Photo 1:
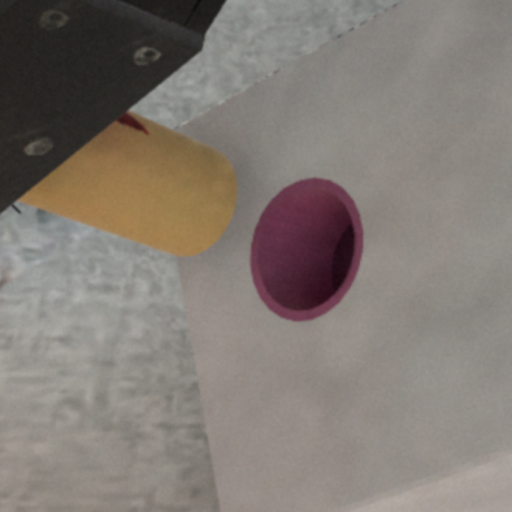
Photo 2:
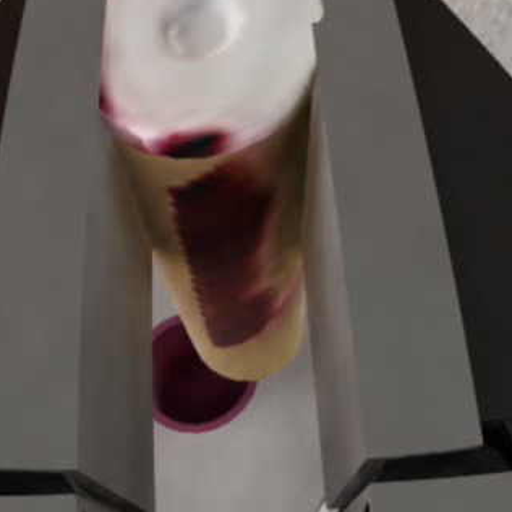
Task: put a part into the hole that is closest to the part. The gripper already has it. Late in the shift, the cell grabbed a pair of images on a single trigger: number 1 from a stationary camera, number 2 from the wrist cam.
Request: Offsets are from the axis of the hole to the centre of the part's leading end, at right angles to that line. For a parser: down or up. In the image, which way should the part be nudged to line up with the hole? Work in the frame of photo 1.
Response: down

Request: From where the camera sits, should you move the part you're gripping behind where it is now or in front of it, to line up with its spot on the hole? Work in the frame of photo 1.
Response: In front

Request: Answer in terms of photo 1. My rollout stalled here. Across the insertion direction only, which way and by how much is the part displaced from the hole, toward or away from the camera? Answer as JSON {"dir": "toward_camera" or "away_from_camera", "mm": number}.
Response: {"dir": "away_from_camera", "mm": 9.8}

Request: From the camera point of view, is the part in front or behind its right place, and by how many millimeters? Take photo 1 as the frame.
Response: Behind, 9.8 mm

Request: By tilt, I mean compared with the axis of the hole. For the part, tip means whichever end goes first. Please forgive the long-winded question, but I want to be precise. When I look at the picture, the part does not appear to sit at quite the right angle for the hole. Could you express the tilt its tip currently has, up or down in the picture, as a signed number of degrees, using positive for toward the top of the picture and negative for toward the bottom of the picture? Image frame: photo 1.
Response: -5°
